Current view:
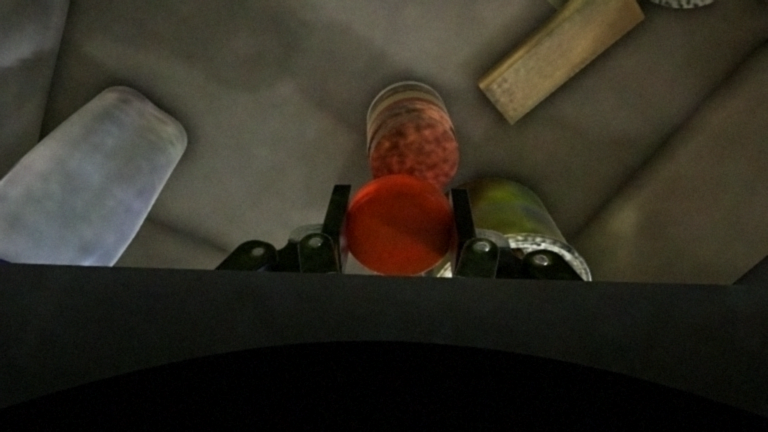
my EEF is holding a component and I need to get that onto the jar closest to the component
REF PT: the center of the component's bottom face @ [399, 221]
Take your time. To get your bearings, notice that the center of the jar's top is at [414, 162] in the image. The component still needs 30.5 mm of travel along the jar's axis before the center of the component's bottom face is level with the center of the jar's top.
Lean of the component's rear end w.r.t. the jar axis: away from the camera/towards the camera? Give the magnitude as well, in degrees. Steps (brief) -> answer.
Leading end at [399, 221]
10 mm back along its center line: [398, 235]
If it were straight, that would be at [402, 236]
The difference has a component of 1.1 px towards the camera
At about 2.06 px/mm, that's 1.1 / 2.06 = 0.5 mm
Its rear end leans asin(0.5 / 10) = 3° that way, so its leading end points away from the camera
=> 3° towards

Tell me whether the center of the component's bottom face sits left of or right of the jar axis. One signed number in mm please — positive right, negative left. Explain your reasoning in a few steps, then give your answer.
Leading end at [399, 221], jar at [414, 162]
Gap along the axis ≈ 30.5 mm
Pushed straight on, it lands at [392, 183]
Its miss has a component of 25.9 px left
Scale that way ≈ 2.22 px/mm
Offset = 25.9 / 2.22 = 11.7 mm
=> -11.7

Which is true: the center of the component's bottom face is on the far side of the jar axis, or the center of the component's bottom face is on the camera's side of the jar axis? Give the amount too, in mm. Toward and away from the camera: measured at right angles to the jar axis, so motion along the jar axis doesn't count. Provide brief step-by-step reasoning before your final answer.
Leading end at [399, 221], jar at [414, 162]
Gap along the axis ≈ 30.5 mm
Pushed straight on, it lands at [392, 183]
Its miss has a component of 15.5 px away from the camera
Scale that way ≈ 1.93 px/mm
Offset = 15.5 / 1.93 = 8.0 mm
=> 8.0 mm to the far side

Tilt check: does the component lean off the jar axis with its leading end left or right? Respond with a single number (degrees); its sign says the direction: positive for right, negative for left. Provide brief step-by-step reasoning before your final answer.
Leading end at [399, 221]
10 mm back along its center line: [398, 235]
If it were straight, that would be at [402, 236]
The difference has a component of 3.4 px left
At about 2.58 px/mm, that's 3.4 / 2.58 = 1.3 mm
Its rear end leans asin(1.3 / 10) = 7° that way, so its leading end points right
=> 7
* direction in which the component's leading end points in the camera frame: [0.06, -0.54, 0.84]
